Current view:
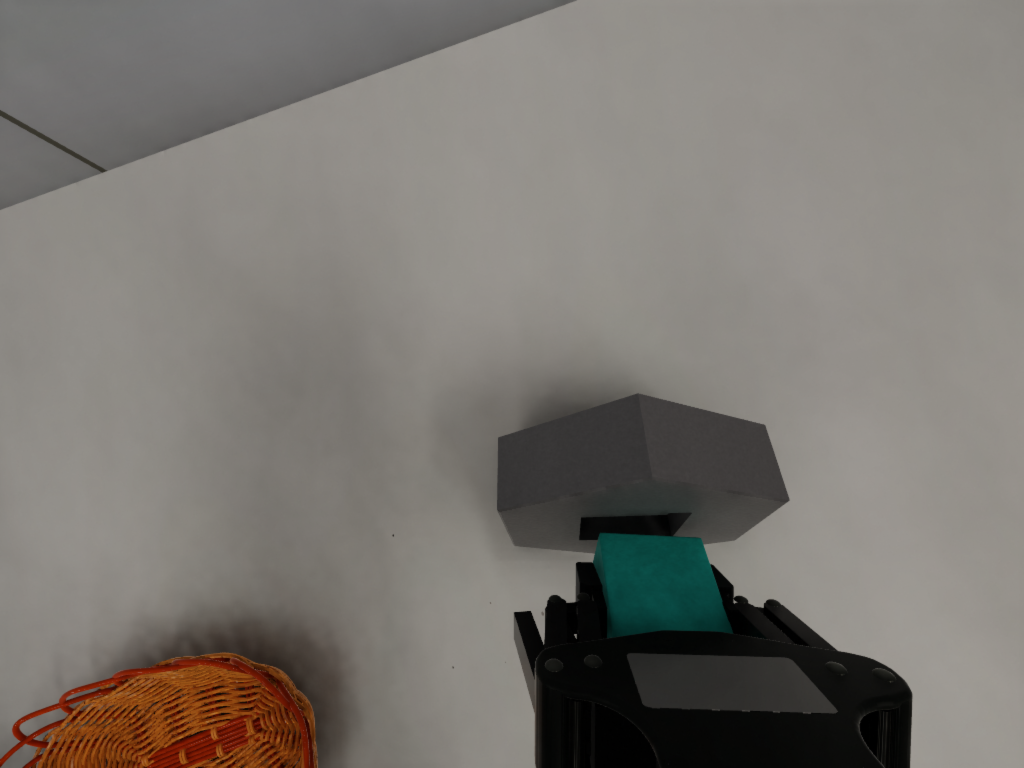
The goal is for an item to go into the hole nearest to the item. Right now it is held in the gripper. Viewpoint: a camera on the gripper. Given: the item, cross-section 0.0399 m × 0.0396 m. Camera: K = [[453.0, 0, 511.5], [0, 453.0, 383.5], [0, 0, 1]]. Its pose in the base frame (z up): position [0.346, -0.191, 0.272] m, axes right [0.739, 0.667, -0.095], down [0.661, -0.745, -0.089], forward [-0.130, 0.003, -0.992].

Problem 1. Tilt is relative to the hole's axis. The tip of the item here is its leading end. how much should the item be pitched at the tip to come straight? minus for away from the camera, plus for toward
+22°
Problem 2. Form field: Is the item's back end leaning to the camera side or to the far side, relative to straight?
The back end leans 22° to the camera side.
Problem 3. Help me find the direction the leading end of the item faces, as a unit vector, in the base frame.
[-0.47, 0.48, -0.75]
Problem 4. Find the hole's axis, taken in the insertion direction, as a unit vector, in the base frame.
[-0.63, 0.64, -0.44]
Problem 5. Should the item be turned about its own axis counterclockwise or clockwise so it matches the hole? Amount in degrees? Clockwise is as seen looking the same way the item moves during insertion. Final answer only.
Counterclockwise, 7 degrees
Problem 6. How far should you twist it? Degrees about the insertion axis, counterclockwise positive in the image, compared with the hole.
+7
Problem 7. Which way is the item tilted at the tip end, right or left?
Left
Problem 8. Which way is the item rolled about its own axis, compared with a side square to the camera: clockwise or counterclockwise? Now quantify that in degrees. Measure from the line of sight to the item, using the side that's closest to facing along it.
Clockwise, 17 degrees
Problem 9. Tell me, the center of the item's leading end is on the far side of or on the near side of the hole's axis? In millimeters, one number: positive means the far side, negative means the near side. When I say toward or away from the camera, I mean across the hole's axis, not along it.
9.3
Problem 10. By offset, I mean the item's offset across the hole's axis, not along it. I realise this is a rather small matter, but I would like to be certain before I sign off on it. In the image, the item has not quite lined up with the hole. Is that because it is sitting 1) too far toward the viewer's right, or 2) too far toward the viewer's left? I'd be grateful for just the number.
1
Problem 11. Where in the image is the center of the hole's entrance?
[630, 527]
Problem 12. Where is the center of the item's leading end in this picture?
[640, 562]
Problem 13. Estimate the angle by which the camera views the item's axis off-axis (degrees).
59 degrees
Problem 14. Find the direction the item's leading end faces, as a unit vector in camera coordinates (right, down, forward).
[0.04, -0.60, 0.80]
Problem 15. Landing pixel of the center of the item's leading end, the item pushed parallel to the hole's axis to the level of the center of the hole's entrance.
[636, 532]
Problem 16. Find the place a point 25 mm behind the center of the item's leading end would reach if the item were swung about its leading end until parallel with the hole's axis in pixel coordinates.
[650, 630]
